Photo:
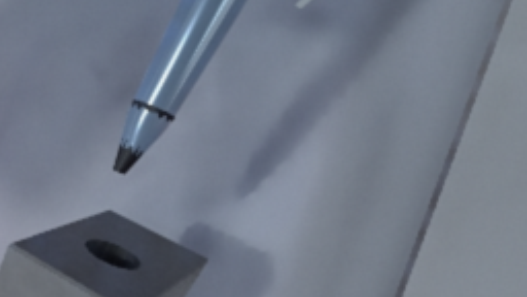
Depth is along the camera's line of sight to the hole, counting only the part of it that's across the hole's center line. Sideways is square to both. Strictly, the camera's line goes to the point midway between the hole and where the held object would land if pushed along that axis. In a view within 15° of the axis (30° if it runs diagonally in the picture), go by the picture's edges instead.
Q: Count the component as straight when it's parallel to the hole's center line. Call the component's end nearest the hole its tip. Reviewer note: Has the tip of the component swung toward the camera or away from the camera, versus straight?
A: The tip has swung 11° toward the camera.
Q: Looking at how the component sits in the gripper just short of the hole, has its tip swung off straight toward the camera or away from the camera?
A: Its tip has swung 11° toward the camera.
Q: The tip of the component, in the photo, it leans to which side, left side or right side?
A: left
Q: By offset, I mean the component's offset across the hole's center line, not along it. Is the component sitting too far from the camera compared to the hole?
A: Yes
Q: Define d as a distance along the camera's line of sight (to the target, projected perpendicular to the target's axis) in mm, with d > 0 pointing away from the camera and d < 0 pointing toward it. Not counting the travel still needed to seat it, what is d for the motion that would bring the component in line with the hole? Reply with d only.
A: -6.8
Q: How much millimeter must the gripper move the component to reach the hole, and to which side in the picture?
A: 5.2 mm to the right
